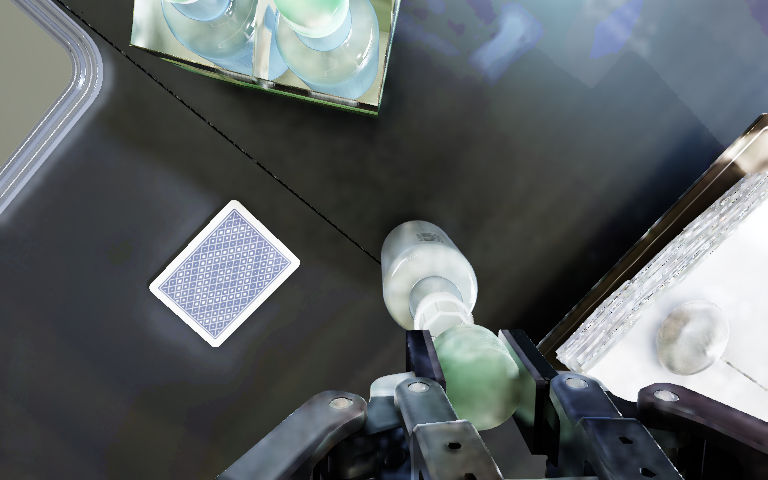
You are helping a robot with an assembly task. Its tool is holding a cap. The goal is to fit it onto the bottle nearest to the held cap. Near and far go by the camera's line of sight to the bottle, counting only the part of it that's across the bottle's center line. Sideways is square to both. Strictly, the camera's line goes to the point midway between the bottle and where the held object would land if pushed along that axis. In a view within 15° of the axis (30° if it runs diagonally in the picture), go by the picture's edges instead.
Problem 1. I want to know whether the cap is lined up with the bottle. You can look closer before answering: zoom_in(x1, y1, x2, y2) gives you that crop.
zoom_in(380, 210, 590, 420)
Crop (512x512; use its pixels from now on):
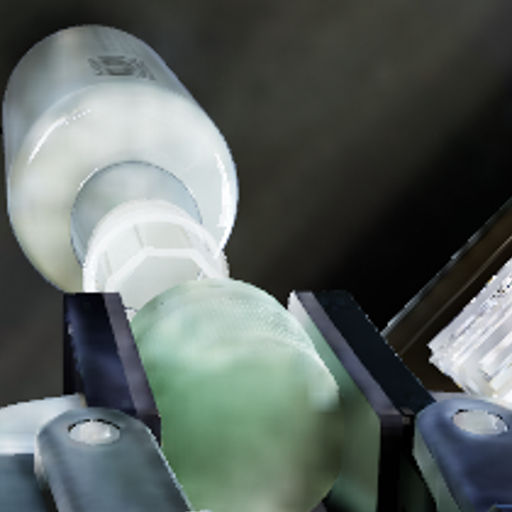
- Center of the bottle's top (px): [165, 306]
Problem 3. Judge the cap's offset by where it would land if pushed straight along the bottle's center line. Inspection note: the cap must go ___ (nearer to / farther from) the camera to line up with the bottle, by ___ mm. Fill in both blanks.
Farther from, 4.2 mm
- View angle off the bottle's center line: 22 deg
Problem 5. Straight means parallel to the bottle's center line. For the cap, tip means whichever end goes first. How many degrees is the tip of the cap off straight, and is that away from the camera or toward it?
3°, toward the camera
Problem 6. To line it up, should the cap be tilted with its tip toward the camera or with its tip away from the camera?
Tilt it 3° with its tip away from the camera.
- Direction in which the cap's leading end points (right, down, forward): [-0.05, -0.20, 0.98]
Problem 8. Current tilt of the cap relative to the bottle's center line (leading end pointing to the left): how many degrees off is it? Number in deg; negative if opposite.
1
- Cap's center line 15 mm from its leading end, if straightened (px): [230, 419]
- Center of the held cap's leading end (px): [208, 368]
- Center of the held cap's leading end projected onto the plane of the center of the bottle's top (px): [170, 277]
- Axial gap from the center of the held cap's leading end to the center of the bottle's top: 35.7 mm
